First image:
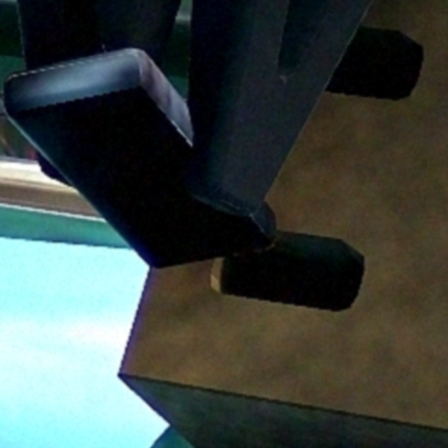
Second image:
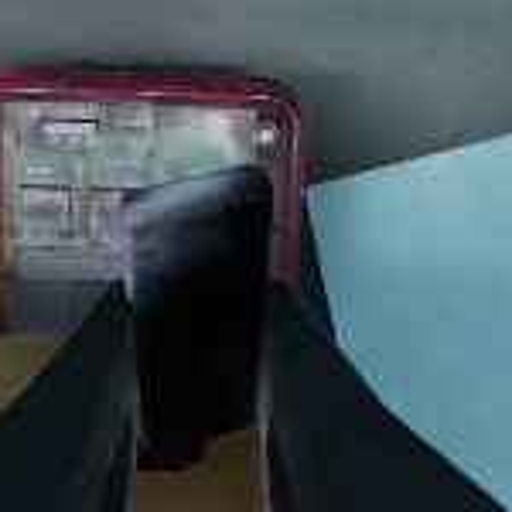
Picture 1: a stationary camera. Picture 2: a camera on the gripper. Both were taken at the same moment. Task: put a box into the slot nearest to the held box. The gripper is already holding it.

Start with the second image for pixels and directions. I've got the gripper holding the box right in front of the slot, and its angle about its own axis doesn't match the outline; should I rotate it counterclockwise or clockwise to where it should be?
Rotate it 19.4° clockwise.

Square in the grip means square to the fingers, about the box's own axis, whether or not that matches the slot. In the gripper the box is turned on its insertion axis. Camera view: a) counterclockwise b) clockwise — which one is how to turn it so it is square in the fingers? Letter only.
b

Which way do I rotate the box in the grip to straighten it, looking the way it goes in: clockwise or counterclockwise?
clockwise

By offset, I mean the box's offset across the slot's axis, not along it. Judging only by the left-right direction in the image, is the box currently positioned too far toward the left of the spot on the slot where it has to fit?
No

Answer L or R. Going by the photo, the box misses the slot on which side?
R

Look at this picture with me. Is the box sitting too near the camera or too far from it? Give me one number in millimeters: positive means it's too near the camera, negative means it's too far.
+0.8 mm
